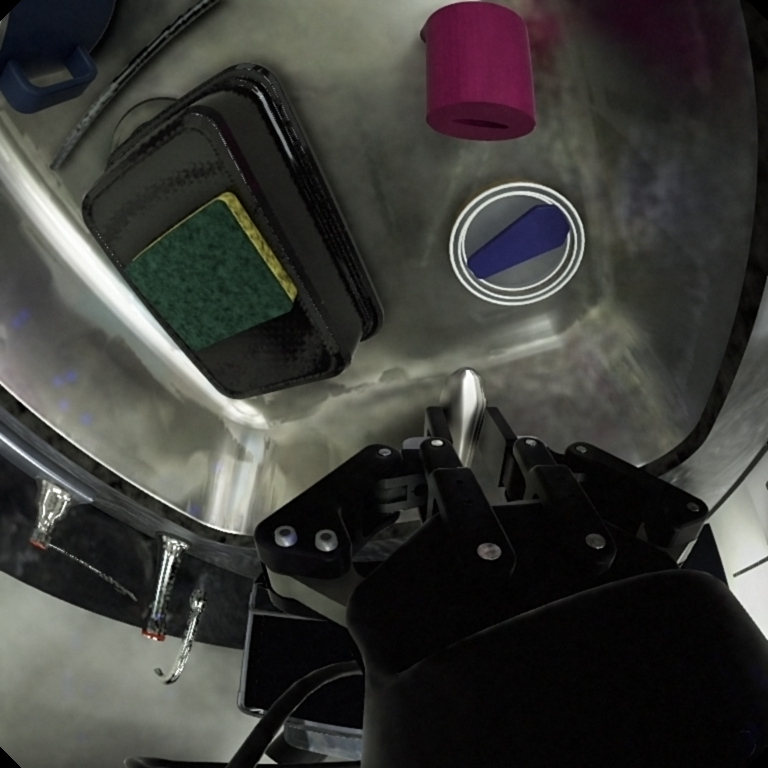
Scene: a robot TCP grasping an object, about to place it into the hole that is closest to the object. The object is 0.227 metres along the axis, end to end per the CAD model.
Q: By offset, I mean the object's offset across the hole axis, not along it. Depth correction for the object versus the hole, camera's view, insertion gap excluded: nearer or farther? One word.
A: nearer

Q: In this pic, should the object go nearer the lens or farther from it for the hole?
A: Nearer

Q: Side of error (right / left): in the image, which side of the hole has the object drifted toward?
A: Left
